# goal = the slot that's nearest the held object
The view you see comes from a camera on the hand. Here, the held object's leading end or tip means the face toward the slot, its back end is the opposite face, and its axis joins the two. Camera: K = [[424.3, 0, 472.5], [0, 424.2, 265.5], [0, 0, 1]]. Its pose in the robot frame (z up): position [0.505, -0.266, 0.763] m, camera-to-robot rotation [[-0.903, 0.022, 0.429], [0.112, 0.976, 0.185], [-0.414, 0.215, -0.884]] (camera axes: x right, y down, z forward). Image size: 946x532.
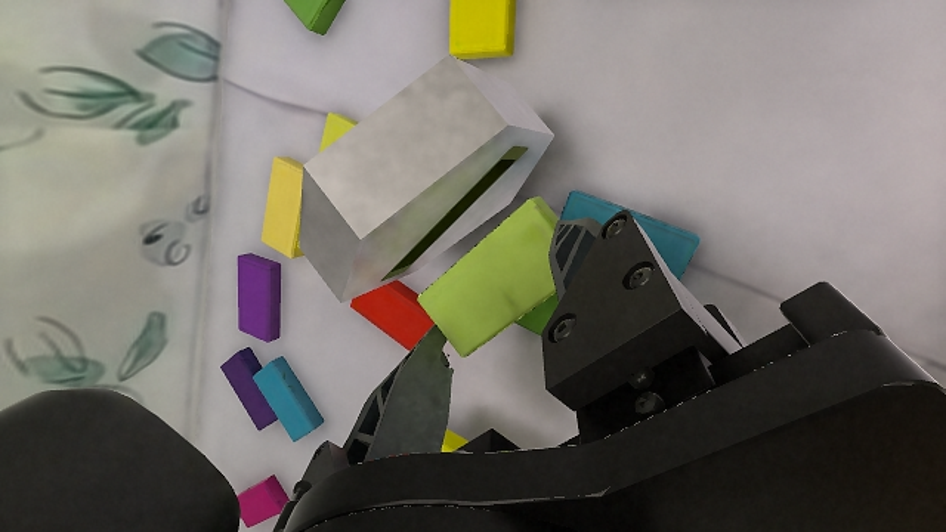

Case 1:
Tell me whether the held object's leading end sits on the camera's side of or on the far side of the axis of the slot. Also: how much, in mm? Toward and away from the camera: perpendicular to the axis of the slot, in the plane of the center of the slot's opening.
Hard to tell from this view: somewhere between 7.0 mm to the camera's side and 4.0 mm to the far side. A closer look or another angle would help.

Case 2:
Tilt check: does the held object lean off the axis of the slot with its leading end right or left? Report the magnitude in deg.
0 degrees

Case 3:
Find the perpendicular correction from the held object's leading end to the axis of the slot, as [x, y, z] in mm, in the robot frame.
[0.9, 0.7, -2.6]

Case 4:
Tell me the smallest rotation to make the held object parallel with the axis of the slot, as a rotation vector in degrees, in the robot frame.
[1, 1, 1]

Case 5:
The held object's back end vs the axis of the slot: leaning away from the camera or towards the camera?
Away

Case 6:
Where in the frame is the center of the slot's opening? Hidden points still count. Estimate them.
[450, 219]

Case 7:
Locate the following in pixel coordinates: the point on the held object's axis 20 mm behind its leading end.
[507, 291]

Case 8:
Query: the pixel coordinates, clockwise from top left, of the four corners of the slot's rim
[501, 159], [516, 159], [410, 264], [389, 273]

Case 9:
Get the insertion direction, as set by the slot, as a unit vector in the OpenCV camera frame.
[-0.62, -0.78, 0.10]

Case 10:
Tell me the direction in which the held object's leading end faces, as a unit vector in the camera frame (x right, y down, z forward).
[-0.62, -0.78, 0.08]

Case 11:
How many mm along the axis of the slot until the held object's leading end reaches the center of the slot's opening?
15.3 mm

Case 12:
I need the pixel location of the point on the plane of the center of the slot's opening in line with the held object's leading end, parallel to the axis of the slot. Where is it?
[448, 217]

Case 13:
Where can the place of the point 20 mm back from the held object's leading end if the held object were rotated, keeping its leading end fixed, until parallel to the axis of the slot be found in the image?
[507, 290]
